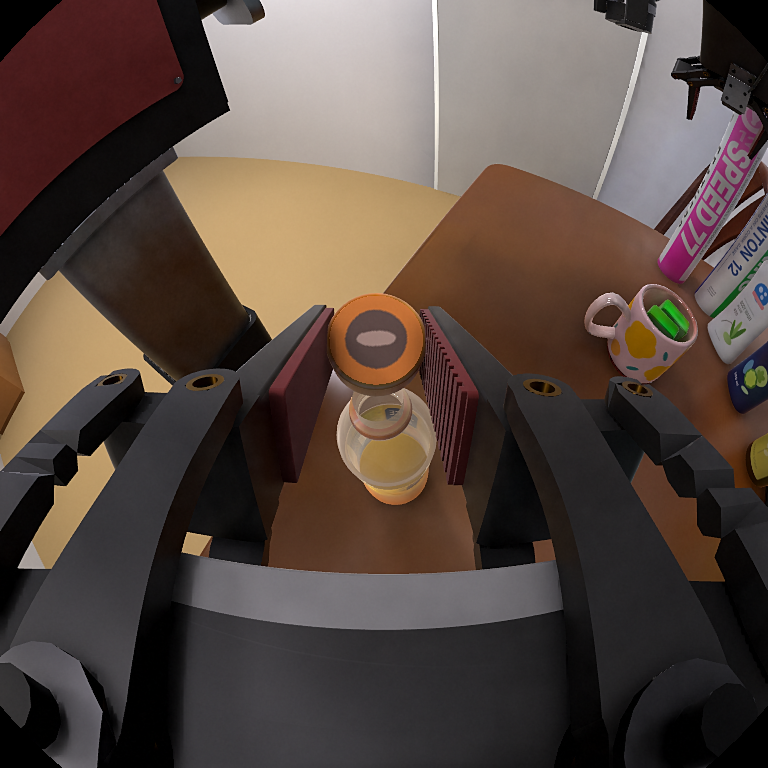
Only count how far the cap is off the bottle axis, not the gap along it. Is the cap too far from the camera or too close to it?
Too close to the camera, by 8.0 mm.

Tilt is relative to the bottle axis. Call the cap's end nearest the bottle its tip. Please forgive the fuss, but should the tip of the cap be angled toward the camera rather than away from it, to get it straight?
Yes

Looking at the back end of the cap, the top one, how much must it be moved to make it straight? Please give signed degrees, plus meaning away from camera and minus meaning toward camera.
+17°

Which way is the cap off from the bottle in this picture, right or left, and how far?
Right, 3.3 mm

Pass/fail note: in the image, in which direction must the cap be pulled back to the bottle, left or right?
Left
